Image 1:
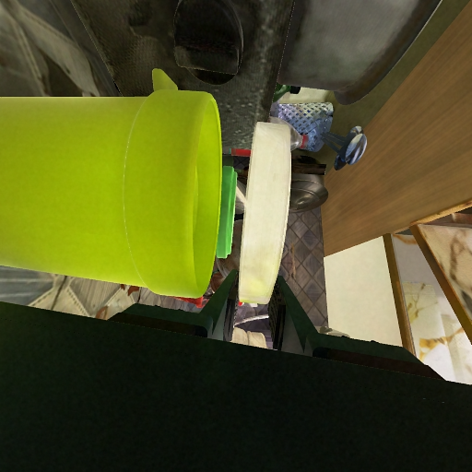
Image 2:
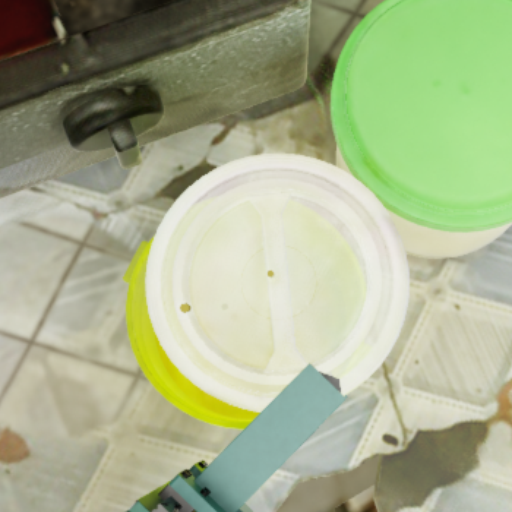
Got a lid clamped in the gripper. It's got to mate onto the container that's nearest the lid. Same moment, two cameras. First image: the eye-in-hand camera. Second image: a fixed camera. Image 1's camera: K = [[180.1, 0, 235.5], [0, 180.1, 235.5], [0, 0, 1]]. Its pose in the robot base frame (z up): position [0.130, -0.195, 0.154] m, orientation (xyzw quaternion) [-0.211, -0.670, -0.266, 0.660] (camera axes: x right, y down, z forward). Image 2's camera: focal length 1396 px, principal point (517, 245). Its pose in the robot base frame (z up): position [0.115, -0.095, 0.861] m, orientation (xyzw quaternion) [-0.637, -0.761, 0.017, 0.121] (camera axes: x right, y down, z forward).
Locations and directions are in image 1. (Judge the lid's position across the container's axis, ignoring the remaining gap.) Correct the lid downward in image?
No
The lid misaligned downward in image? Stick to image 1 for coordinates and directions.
Yes
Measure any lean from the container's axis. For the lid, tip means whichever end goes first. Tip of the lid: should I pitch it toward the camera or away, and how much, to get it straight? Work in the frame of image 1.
Toward, 6°
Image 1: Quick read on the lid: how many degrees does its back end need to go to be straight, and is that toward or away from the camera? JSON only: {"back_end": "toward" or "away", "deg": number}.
{"back_end": "away", "deg": 6}
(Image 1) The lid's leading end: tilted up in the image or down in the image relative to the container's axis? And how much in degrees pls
0°
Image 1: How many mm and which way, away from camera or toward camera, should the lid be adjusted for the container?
16.9 mm toward the camera.
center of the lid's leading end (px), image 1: (248, 216)
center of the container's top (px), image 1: (213, 205)
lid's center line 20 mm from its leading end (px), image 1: (274, 219)
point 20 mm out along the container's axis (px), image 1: (241, 207)
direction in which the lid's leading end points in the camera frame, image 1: [-0.99, -0.10, 0.09]
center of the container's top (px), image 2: (248, 307)
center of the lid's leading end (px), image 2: (280, 284)
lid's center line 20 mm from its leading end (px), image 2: (277, 281)
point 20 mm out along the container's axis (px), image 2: (247, 302)
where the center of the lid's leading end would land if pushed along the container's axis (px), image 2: (280, 292)
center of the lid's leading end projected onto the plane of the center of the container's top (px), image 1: (215, 214)
